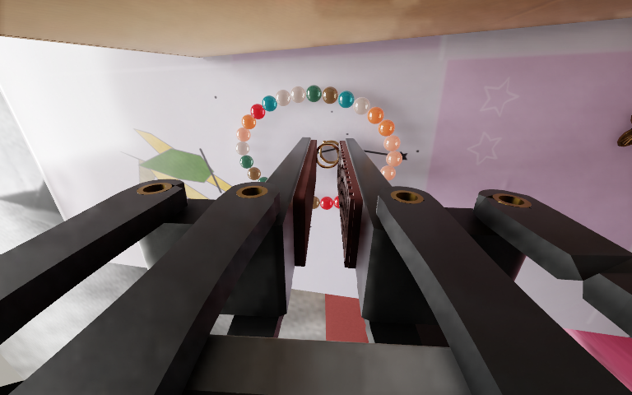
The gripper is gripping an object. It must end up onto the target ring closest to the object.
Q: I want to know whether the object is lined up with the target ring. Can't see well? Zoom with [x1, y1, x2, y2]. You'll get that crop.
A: [280, 100, 380, 200]
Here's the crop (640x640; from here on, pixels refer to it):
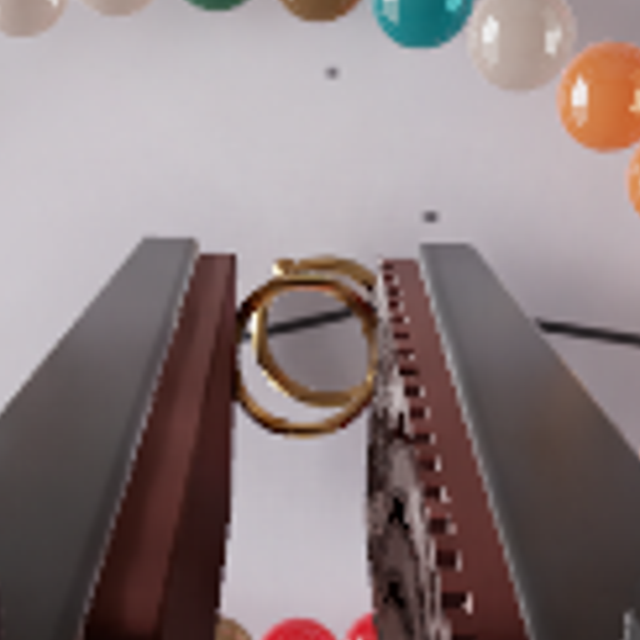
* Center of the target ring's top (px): (320, 332)
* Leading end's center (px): (308, 354)
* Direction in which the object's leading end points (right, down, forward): [0.04, -0.23, 0.97]
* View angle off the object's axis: 3°
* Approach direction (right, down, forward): [0.22, -0.41, 0.88]
